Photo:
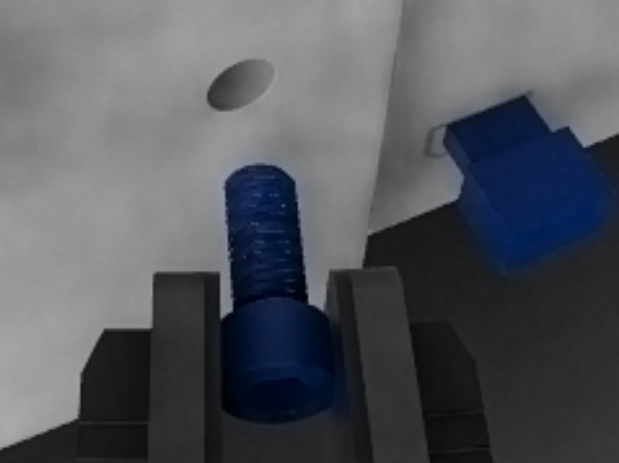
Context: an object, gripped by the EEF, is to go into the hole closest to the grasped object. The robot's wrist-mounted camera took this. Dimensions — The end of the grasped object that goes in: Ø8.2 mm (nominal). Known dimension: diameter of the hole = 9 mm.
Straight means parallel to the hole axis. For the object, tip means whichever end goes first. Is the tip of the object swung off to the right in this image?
Yes.
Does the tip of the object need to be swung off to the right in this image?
No.
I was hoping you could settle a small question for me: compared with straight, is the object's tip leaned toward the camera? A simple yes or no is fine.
No
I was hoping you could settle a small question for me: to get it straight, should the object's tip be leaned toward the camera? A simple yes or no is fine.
Yes
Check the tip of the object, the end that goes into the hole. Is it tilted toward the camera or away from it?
Away from it
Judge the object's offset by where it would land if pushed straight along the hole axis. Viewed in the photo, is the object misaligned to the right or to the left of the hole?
Left
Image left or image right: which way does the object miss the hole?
Image left
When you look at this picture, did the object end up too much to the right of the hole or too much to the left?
left
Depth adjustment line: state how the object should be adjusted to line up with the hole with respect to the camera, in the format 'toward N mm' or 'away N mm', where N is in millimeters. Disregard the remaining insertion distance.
away 1.5 mm
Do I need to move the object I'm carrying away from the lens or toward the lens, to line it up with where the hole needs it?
I need to move it away from the lens.
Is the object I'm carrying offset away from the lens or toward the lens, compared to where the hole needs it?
It's offset toward the lens.
